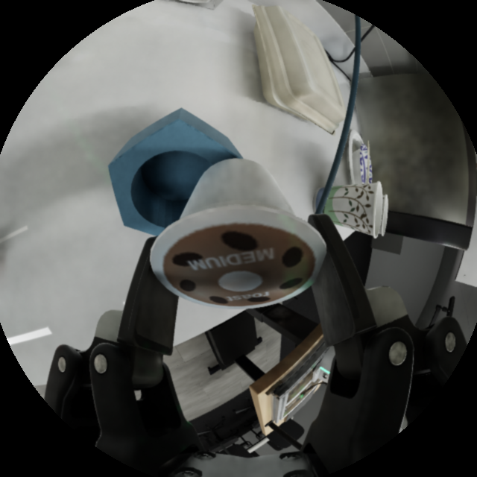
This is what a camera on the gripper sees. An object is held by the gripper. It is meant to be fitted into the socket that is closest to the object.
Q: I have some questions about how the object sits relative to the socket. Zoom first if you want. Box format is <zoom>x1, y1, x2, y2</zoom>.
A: <zoom>110, 50, 390, 330</zoom>
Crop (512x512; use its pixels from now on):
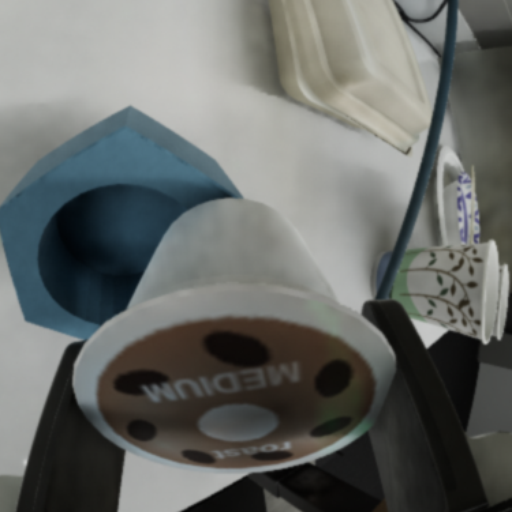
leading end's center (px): (231, 263)
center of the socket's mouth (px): (121, 265)
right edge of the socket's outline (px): (206, 246)
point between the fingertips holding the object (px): (235, 343)
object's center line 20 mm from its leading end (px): (233, 316)
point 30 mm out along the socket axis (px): (122, 355)
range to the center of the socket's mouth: 8.5 cm
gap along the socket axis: 5.8 mm
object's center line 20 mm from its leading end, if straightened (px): (255, 317)
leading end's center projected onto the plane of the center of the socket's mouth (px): (226, 251)
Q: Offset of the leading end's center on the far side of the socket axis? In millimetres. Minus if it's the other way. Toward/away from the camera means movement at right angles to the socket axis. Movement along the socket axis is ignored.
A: 2.9
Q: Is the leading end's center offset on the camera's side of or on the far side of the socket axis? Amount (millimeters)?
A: 2.9 mm to the far side
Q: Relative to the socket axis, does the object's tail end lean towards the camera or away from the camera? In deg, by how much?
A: 4° towards
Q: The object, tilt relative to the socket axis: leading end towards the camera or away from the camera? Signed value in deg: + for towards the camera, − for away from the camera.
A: -4
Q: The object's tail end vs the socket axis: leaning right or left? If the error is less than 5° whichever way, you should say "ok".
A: left
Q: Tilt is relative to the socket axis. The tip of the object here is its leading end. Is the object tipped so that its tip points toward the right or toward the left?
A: Its tip points toward the right.
